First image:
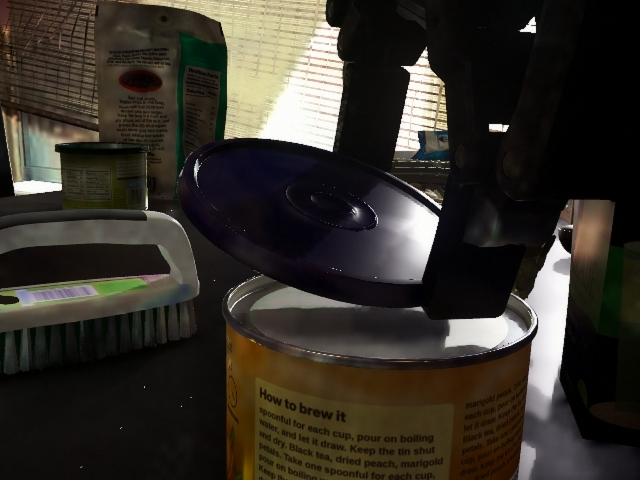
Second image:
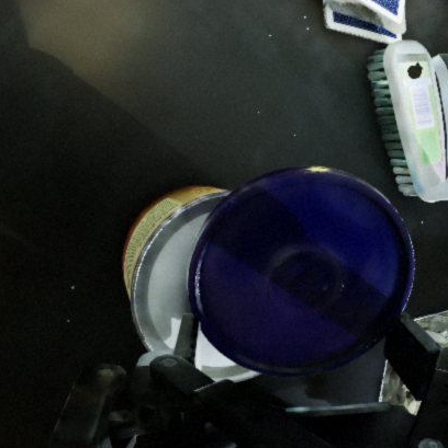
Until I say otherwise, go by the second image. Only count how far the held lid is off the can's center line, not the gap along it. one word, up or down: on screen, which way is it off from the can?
up
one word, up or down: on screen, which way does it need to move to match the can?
down
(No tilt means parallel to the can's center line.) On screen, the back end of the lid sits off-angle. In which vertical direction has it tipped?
Down
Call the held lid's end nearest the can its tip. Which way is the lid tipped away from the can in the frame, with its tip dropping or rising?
rising
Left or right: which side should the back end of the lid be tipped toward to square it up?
Right
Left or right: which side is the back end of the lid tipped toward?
Left
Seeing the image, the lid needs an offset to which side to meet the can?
The left
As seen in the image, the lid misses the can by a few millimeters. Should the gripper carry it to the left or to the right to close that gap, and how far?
To the left, 21.0 mm
